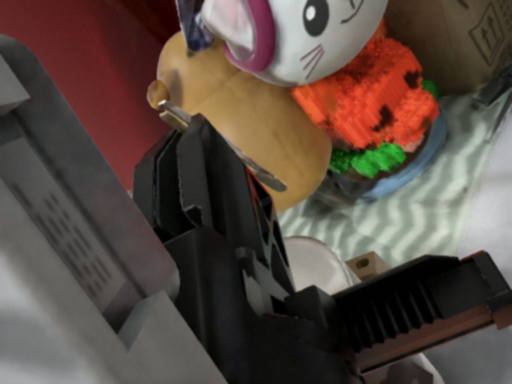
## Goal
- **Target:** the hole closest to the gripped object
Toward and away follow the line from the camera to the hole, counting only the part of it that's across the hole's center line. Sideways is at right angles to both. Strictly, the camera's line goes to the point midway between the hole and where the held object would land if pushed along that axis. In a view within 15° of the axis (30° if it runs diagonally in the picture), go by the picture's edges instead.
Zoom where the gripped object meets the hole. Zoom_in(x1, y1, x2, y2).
zoom_in(180, 100, 390, 310)
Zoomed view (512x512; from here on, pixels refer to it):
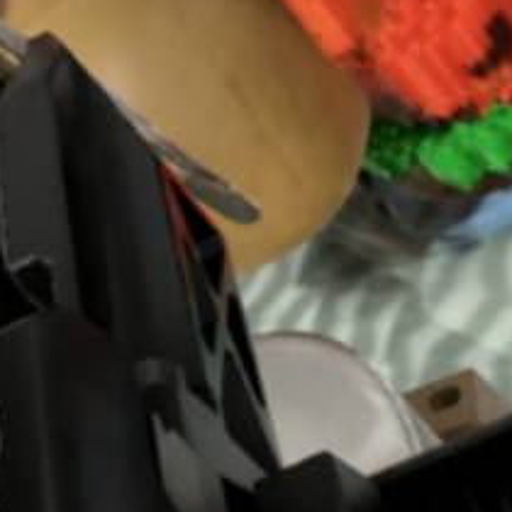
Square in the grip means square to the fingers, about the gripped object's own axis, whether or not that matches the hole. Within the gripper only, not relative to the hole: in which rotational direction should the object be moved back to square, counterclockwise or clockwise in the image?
Counterclockwise
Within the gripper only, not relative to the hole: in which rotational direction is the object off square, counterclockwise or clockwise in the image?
Clockwise
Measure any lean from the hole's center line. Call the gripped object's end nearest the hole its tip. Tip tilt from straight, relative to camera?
28° away from the camera.
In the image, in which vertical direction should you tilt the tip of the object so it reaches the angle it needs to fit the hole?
Down
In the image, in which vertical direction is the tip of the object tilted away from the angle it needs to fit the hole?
Up
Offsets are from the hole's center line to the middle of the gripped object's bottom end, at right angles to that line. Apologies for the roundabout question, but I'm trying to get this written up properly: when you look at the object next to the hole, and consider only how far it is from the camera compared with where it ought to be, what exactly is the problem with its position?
It's too far from the camera
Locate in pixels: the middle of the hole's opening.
x=444, y=399
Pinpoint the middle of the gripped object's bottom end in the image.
x=253, y=218
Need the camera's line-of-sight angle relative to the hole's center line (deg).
44
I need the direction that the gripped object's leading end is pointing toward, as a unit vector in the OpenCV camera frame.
[0.45, 0.27, 0.85]
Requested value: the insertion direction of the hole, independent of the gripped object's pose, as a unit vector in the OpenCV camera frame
[0.64, 0.57, 0.52]
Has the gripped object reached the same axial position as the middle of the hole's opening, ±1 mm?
No
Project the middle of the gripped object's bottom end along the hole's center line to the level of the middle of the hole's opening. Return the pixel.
x=435, y=390
